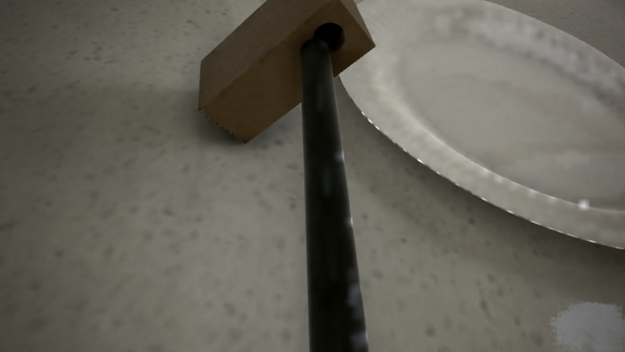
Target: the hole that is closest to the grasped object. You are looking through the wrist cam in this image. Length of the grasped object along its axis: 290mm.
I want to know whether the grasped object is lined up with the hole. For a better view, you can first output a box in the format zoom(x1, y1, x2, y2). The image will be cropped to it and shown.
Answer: zoom(240, 10, 370, 140)
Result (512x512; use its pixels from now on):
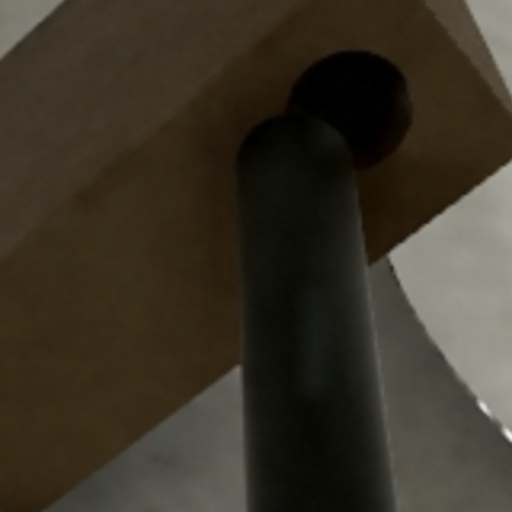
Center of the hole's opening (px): [350, 113]
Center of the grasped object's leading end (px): [294, 166]
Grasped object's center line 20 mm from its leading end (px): [303, 301]
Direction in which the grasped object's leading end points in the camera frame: [-0.03, -0.72, 0.69]
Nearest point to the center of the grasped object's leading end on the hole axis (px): [356, 131]
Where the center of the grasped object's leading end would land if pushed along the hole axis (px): [289, 148]
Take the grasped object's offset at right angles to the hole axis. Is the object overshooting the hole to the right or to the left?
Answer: left
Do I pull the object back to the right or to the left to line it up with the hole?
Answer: right
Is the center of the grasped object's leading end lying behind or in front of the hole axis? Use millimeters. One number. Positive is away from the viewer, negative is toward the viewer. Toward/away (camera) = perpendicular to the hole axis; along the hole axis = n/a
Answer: 1.2
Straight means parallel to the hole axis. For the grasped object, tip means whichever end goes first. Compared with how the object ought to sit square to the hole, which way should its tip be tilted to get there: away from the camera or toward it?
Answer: Toward it
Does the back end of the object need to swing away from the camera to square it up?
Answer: Yes
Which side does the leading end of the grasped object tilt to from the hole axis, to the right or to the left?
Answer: Right
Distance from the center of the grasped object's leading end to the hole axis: 5.9 mm
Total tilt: 7.5°
